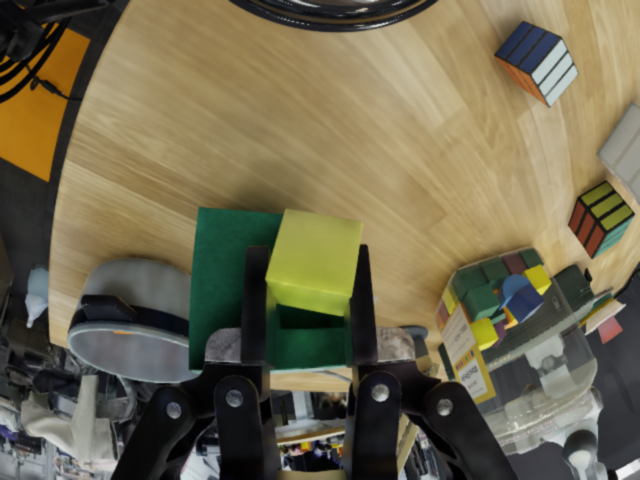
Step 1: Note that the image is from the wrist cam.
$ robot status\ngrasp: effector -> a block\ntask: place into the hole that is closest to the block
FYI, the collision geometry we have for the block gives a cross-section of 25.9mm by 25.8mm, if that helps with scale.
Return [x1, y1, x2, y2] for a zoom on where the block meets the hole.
[250, 210, 390, 350]
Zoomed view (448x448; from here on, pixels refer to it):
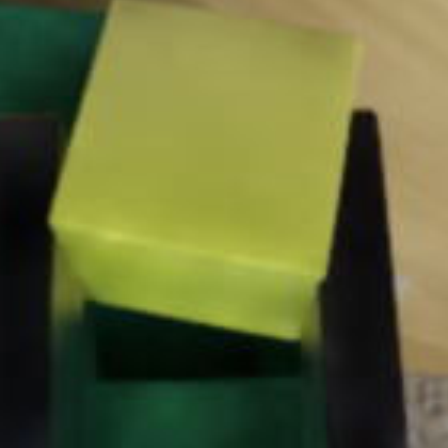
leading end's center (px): [210, 220]
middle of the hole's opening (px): [196, 275]
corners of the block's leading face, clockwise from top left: [130, 107], [332, 144], [299, 342], [80, 299]
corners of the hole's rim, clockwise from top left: [86, 172], [282, 181], [306, 375], [96, 382]
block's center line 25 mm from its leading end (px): [211, 130]
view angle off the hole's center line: 25°
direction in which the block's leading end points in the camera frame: [-0.02, 0.46, 0.89]
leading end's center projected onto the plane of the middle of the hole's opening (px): [192, 240]

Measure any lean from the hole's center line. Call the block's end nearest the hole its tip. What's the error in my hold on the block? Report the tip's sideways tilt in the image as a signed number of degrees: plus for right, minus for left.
18°

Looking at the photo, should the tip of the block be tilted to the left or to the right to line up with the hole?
To the left.

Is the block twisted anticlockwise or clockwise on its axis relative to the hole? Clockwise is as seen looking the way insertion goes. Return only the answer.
clockwise

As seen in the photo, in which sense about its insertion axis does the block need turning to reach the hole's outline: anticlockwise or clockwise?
anticlockwise

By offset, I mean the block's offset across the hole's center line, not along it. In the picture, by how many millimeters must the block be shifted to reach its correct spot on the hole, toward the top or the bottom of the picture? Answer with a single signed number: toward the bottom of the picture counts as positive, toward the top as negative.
+5 mm

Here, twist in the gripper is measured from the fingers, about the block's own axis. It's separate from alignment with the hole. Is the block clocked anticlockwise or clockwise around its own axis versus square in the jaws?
clockwise
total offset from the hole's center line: 5 mm
